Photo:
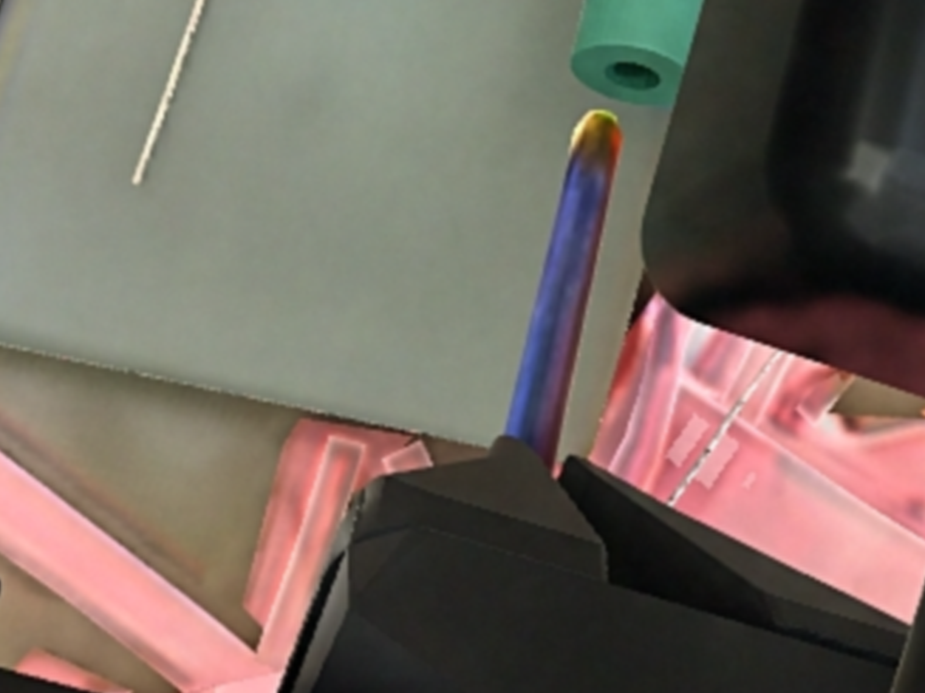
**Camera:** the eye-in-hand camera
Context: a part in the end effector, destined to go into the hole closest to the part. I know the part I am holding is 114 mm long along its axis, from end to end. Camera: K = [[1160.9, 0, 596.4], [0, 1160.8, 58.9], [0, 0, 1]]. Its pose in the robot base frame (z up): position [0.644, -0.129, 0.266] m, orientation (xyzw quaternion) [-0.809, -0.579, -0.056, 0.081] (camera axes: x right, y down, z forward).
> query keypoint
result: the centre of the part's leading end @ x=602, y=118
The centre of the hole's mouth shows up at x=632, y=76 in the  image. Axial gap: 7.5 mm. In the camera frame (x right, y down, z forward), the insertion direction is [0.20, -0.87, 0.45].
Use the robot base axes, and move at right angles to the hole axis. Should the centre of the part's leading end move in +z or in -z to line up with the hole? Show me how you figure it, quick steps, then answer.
Move right ≈ 3.6 mm, along [0.52, 0.83, 0.19]
Move away from the camera ≈ -3.8 mm, along [0.39, -0.04, -0.92]
z: 3.6 × 0.19 + -3.8 × -0.92 = 4.2 mm
So: +z
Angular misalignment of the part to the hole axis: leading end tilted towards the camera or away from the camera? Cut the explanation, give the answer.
Away
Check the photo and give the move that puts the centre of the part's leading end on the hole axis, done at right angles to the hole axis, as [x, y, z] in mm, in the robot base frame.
[0.4, 3.1, 4.2]
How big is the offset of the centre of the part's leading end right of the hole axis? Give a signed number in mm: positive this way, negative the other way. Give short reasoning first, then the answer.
Leading end at x=602, y=118, hole at x=632, y=76
Gap along the axis ≈ 7.5 mm
Pushed straight in, it lands at x=610, y=81
Its miss has a component of 20.2 px left
Scale that way ≈ 5.64 px/mm
Offset = 20.2 / 5.64 = 3.6 mm
So: -3.6
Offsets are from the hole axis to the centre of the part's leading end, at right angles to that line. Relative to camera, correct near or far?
Near
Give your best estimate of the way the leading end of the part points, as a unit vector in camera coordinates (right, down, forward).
[0.19, -0.80, 0.57]
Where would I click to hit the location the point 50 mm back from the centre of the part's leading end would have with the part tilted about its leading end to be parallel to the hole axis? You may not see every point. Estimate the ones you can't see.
x=538, y=403
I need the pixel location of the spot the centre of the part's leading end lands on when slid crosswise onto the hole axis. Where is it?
x=624, y=114
